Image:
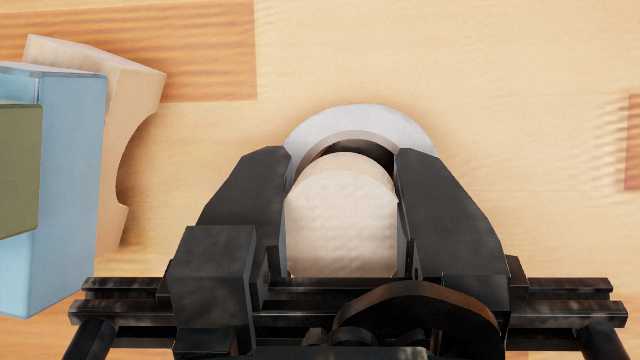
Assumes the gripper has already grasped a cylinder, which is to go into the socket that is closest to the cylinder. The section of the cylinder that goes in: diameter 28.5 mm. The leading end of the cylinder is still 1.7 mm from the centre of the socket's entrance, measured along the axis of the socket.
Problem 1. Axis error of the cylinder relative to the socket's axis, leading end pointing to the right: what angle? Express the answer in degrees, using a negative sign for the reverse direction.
-5
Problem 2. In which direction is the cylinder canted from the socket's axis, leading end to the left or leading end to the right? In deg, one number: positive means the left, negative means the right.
5
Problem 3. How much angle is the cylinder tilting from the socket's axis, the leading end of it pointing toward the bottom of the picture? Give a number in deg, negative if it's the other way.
-1
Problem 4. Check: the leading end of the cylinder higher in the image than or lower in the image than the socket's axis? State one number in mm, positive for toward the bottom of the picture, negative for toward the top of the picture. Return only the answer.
2.3
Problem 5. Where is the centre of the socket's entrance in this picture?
[355, 195]
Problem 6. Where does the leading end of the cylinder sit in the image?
[344, 204]
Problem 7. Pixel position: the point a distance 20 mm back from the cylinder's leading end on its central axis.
[341, 221]
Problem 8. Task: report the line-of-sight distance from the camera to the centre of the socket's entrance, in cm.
15.1 cm
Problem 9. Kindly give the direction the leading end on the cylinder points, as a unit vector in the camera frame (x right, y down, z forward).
[0.07, -0.16, 0.99]
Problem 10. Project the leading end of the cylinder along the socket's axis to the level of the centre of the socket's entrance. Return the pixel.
[345, 203]
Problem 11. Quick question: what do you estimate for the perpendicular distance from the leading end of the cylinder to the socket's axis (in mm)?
3.6
